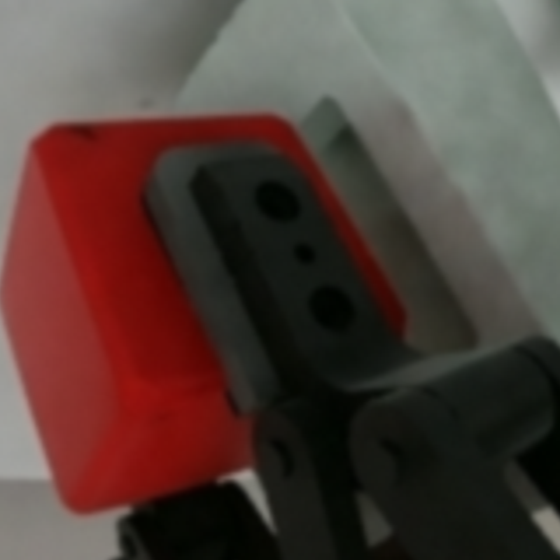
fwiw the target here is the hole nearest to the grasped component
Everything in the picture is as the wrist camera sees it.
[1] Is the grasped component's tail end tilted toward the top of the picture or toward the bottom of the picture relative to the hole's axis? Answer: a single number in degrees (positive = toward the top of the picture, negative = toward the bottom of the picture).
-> 5
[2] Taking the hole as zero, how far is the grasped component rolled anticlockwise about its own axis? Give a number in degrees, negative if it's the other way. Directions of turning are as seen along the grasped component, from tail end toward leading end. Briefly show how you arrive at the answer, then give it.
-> Across its leading end, its midline runs from (241, 194) to (352, 402)
Matched to the hole, that would run from (248, 185) to (343, 409)
So it's rolled about 8° anticlockwise
Answer: 8
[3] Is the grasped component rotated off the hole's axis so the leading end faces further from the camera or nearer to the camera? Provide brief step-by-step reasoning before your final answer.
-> Leading end at (293, 291)
30 mm back along its center line: (145, 319)
If it were straight, that would be at (159, 330)
The difference has a component of 12.0 px further from the camera
At about 3.18 px/mm, that's 12.0 / 3.18 = 3.8 mm
Its tail end leans asin(3.8 / 30) = 7° that way, so its leading end points nearer to the camera
Answer: Nearer
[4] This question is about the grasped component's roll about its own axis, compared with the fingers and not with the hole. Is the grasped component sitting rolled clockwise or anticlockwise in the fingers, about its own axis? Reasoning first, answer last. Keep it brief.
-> Across its leading end, its midline runs from (241, 194) to (352, 402)
Square in the fingers, that would run from (247, 186) to (344, 408)
So it's rolled about 7° anticlockwise
Answer: Anticlockwise
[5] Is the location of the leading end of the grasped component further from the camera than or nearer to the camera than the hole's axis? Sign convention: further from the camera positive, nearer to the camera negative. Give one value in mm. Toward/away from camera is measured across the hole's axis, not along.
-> -0.4
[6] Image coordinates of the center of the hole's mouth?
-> (318, 284)
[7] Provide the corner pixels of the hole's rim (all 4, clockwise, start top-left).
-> (329, 89), (484, 344), (306, 449), (199, 239)
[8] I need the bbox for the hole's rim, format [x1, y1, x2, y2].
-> [199, 89, 484, 449]
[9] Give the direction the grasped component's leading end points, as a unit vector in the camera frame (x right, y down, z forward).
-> [0.86, -0.07, 0.51]
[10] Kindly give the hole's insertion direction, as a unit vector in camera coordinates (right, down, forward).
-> [0.77, -0.10, 0.63]
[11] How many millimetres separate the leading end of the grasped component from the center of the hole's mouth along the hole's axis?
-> 7.0 mm
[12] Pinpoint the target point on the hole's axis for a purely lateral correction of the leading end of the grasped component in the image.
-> (292, 292)
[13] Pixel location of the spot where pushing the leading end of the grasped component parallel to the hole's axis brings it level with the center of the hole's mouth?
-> (320, 283)
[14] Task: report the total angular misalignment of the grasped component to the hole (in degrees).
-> 9
